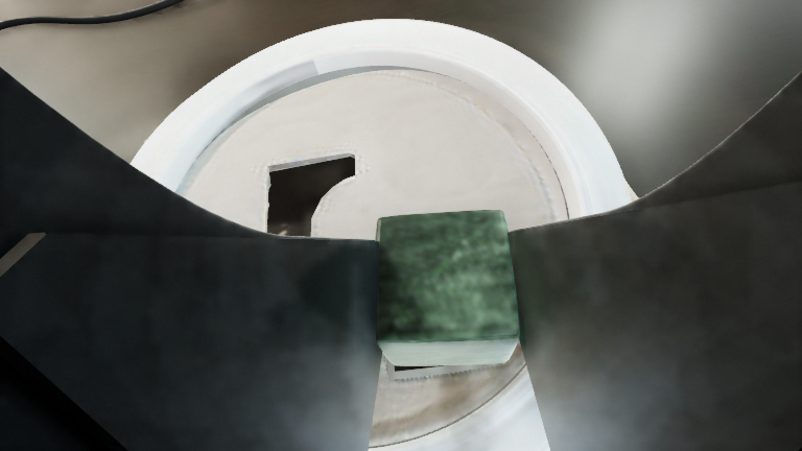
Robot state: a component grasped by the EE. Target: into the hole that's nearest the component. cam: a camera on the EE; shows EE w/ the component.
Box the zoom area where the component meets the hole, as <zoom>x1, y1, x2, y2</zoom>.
<zoom>320, 161, 610, 451</zoom>
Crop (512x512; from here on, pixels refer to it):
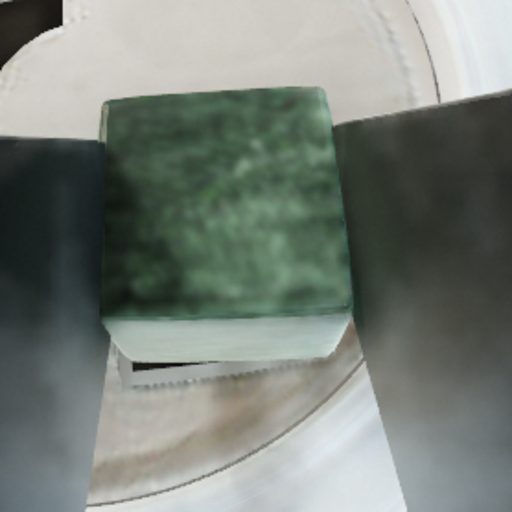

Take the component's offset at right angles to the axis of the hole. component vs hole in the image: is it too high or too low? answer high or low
low

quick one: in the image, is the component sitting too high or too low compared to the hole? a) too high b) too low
b

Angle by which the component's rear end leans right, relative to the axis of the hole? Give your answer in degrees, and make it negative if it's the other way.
-1

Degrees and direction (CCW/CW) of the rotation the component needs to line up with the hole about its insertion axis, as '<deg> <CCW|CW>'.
8 CCW

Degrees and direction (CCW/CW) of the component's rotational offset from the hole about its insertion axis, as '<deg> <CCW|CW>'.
8 CW

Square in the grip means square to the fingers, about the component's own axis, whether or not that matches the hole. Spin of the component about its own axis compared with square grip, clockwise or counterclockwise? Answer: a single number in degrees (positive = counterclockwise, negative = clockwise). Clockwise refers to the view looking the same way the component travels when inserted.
-1

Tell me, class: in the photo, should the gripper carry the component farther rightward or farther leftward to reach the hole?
It should carry it farther leftward.

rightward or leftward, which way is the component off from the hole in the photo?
rightward

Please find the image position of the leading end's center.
(224, 263)

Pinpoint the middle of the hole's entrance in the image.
(212, 272)

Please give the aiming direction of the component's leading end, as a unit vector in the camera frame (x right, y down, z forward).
[0.12, 0.45, 0.88]

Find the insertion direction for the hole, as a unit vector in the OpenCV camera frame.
[0.11, 0.43, 0.90]

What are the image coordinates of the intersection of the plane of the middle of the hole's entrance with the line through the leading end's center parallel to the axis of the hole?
(225, 289)
